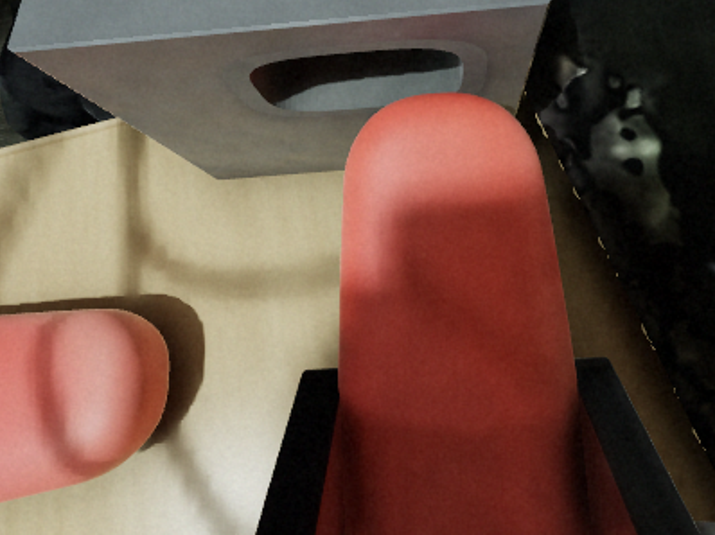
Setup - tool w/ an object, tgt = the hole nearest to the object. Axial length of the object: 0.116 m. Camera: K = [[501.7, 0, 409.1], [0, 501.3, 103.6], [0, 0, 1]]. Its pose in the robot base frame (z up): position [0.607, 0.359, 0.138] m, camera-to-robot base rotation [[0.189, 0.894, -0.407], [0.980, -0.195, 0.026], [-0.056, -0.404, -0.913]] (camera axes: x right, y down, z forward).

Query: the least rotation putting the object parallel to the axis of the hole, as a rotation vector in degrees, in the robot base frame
[-2, -18, 1]
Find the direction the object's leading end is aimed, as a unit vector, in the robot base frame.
[-0.94, 0.14, 0.31]
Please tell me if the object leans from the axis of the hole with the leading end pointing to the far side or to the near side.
Near side
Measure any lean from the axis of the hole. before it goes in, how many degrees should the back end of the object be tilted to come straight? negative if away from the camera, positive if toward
+18°
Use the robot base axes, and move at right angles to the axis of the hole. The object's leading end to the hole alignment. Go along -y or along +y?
-y
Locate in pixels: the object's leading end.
(436, 95)
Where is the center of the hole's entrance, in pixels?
(359, 83)
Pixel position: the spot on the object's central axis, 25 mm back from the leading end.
(445, 236)
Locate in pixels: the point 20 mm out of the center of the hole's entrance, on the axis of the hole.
(361, 188)
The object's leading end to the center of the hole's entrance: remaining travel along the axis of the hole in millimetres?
3.8 mm
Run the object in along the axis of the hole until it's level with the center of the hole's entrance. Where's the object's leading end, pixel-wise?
(434, 76)
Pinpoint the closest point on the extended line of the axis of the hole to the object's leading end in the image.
(360, 102)
